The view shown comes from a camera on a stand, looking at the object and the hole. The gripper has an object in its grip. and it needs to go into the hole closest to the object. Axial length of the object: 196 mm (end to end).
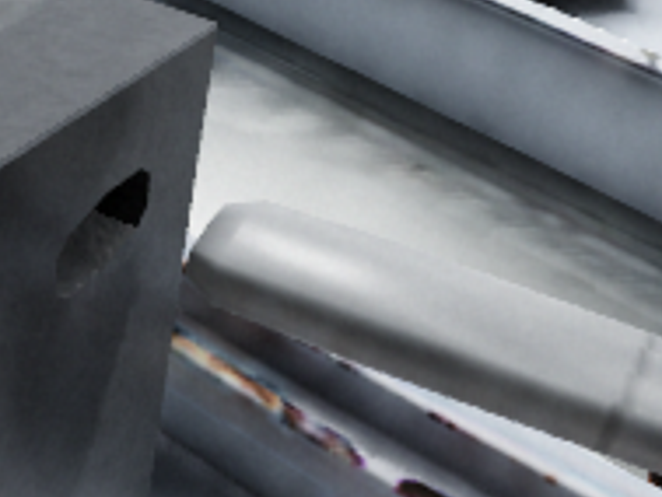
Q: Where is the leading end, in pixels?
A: (200, 235)
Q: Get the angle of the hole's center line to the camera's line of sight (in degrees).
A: 65.9
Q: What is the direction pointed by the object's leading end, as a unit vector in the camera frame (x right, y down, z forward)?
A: [-0.90, -0.33, 0.29]
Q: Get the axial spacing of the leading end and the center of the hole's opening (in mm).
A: 10.6
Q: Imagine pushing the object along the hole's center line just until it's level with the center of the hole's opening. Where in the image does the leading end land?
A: (134, 208)
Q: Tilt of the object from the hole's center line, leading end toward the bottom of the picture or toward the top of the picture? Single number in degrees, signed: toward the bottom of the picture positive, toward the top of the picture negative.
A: +2.1
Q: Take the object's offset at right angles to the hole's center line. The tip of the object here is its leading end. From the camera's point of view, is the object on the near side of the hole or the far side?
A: The far side.
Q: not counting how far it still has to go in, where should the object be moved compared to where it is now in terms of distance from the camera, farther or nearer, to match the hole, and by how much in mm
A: nearer, 6.4 mm
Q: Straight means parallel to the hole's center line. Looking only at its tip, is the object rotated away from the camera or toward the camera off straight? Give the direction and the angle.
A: Toward the camera, 3.4°
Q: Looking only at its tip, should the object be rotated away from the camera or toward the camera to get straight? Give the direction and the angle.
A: Away from the camera, 3.4°
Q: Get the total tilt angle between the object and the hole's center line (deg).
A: 3.9
